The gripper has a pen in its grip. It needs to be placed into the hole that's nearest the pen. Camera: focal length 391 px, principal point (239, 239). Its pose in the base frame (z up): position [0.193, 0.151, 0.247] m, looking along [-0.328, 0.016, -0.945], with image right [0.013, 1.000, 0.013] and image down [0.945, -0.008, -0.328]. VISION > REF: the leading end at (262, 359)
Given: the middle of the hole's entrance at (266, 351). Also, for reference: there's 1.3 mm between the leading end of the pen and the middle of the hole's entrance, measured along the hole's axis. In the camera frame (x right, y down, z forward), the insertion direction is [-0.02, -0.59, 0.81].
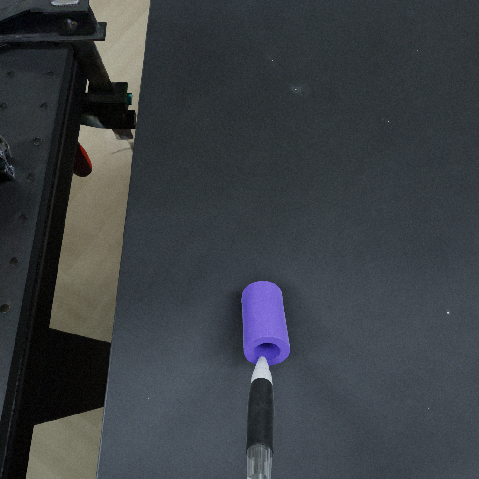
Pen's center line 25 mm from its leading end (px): (261, 397)
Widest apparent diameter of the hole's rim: 27 px
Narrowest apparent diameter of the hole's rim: 17 px
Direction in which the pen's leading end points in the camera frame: [0.07, -0.41, 0.91]
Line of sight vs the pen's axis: 41 degrees
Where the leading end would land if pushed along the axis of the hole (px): (262, 357)
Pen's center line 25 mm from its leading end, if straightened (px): (265, 404)

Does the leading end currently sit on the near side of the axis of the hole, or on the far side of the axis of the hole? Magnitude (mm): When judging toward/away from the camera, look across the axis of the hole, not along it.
Far side, 4 mm

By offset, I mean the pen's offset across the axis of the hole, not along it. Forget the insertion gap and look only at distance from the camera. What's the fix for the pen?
Move it toward the camera.

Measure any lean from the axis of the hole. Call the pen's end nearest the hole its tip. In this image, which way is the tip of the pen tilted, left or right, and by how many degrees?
Right, 4 degrees

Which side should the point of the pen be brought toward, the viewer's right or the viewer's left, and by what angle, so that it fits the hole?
The viewer's left, 4°

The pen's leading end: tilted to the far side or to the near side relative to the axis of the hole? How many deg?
Far side, 12 degrees

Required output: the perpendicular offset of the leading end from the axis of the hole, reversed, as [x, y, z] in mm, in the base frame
[-2.4, 2.3, 3.5]

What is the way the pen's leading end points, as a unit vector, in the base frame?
[-0.68, 0.09, -0.72]

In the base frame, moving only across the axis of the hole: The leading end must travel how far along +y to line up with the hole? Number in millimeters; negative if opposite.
2

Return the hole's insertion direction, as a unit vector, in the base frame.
[-0.82, 0.00, -0.57]
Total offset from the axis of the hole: 5 mm
